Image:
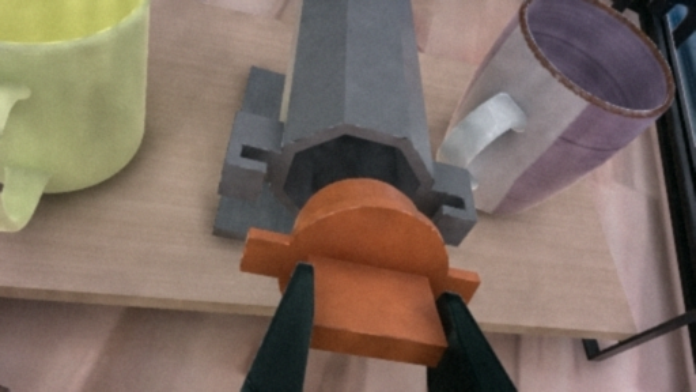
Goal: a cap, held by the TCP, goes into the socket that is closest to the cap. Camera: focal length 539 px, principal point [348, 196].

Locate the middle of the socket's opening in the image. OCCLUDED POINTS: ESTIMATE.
[350, 186]

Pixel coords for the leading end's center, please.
[356, 228]

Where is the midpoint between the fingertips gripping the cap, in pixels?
[372, 290]

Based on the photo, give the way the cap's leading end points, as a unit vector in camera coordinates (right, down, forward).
[-0.08, -0.55, 0.83]

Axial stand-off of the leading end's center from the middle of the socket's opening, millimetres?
13 mm

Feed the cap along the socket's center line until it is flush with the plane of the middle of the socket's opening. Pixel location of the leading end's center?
[356, 197]

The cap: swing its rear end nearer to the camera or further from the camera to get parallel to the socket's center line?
further

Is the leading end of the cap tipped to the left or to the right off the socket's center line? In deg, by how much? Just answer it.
5° left

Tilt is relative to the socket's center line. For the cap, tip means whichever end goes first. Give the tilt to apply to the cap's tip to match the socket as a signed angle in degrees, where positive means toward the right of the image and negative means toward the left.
+5°

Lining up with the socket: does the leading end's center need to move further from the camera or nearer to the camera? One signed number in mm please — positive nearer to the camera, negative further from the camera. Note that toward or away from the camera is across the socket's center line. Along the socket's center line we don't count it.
5
